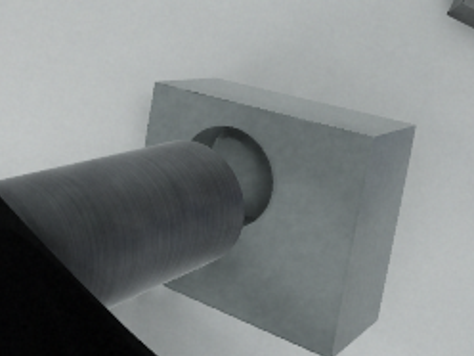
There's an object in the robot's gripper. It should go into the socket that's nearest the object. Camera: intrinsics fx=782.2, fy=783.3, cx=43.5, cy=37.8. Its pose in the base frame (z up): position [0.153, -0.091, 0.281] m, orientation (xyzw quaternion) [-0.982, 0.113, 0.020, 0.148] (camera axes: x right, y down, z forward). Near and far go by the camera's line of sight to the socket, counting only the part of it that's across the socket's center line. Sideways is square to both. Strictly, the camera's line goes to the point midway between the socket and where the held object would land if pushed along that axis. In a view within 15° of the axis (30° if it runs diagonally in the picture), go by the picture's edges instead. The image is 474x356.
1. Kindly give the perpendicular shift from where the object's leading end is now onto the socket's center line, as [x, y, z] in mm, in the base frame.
[-10.8, 3.3, -8.2]
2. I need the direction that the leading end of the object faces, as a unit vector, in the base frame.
[0.66, 0.10, -0.75]
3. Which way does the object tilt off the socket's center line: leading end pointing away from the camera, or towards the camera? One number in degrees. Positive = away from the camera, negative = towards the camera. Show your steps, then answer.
Leading end at (192, 199)
30 mm back along its center line: (112, 226)
If it were straight, that would be at (118, 222)
The difference has a component of 6.6 px away from the camera
At about 3.98 px/mm, that's 6.6 / 3.98 = 1.7 mm
Its back end leans asin(1.7 / 30) = 3° that way, so its leading end points towards the camera
So: -3
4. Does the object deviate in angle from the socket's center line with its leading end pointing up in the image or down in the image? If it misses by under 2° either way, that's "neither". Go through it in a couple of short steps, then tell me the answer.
Leading end at (192, 199)
30 mm back along its center line: (112, 226)
If it were straight, that would be at (118, 222)
The difference has a component of 2.4 px down in the image
At about 5.13 px/mm, that's 2.4 / 5.13 = 0.5 mm
Its back end leans asin(0.5 / 30) = 1° that way, so its leading end points up in the image
So: neither
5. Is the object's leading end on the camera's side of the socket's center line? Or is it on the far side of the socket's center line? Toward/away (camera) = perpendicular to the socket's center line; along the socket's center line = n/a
camera's side
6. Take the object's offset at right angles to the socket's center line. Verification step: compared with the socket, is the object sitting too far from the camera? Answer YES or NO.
NO
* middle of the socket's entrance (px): (224, 176)
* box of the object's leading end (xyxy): [142, 139, 247, 261]
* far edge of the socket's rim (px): (182, 189)
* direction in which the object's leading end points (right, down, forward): [0.68, -0.03, 0.74]
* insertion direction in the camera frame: [0.64, 0.01, 0.77]
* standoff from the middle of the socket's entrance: 43.4 mm
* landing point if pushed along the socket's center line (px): (271, 175)
